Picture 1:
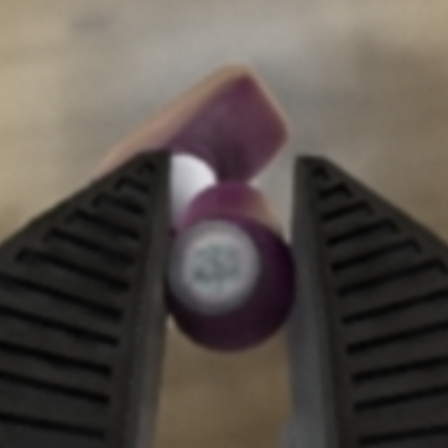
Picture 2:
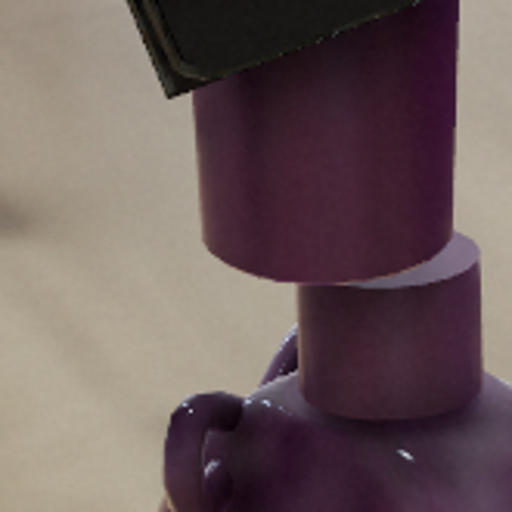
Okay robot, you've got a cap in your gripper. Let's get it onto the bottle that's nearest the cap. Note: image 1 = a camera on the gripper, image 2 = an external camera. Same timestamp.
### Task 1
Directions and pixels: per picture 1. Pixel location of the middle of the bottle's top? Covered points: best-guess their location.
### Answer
[180, 192]
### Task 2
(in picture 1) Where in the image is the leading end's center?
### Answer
[229, 229]
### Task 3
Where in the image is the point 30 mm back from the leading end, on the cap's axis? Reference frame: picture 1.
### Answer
[229, 284]
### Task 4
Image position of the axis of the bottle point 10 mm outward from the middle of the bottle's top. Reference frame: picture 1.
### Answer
[175, 206]
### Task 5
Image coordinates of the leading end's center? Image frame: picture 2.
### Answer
[327, 241]
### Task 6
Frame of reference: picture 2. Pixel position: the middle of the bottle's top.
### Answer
[387, 254]
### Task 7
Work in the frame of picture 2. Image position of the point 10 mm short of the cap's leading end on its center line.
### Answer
[325, 86]
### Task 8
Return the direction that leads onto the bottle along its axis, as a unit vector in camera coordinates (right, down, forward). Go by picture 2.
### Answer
[0.01, 0.96, 0.29]
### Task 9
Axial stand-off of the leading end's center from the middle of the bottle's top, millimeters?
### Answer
4.1 mm
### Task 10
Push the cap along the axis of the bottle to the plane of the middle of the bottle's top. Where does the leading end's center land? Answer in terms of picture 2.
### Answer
[329, 305]
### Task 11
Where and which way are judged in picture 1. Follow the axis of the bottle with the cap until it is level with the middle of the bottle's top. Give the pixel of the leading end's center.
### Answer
[230, 223]
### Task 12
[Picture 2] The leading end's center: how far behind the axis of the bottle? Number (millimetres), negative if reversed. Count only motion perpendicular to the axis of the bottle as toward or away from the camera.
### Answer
-8.5
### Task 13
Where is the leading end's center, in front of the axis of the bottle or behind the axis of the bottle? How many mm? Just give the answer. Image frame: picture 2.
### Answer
in front, 8.5 mm
